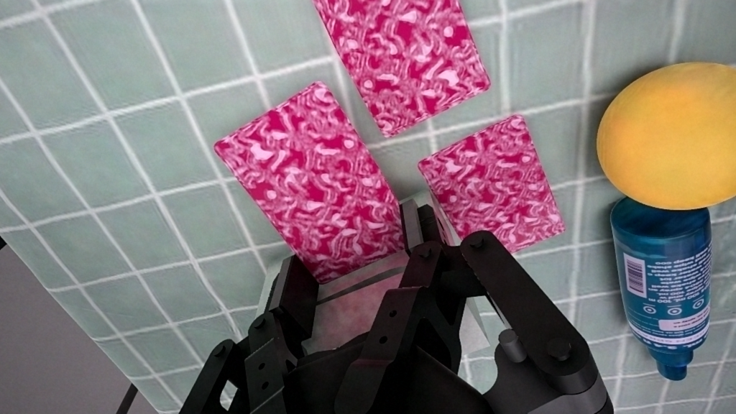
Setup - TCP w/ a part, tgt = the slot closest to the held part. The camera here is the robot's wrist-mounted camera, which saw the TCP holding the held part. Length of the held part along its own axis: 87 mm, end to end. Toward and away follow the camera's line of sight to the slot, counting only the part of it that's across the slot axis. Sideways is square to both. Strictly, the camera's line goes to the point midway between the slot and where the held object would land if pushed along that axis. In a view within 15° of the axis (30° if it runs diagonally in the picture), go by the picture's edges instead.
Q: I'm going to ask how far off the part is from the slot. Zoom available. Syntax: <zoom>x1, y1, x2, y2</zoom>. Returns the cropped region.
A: <zoom>170, 50, 460, 340</zoom>
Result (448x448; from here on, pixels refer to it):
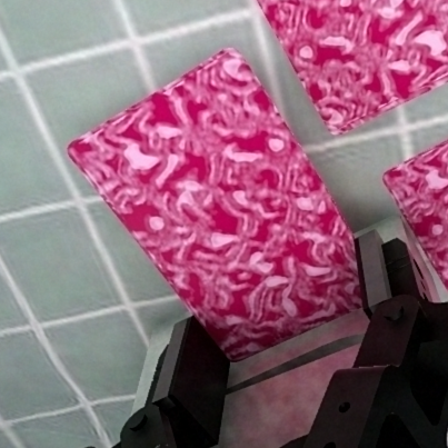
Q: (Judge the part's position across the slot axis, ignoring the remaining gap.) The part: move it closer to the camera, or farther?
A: Closer
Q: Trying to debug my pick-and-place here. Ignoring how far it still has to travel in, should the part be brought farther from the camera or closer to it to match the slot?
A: Closer
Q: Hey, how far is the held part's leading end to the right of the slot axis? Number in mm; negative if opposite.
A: 14.8
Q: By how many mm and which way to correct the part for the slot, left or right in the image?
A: 14.8 mm left
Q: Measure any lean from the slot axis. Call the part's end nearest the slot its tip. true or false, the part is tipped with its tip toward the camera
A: true
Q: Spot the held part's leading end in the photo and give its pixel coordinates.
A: [308, 331]
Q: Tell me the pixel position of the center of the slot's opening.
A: [277, 369]
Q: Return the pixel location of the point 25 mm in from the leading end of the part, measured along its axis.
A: [268, 273]
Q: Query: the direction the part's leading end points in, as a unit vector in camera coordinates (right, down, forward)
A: [0.48, 0.76, 0.43]
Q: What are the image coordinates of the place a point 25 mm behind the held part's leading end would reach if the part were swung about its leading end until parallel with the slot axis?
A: [269, 276]
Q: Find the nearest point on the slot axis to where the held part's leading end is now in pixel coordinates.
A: [277, 368]
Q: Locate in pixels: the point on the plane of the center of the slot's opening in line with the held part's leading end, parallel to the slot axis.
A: [309, 332]
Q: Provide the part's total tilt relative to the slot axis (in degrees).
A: 4°
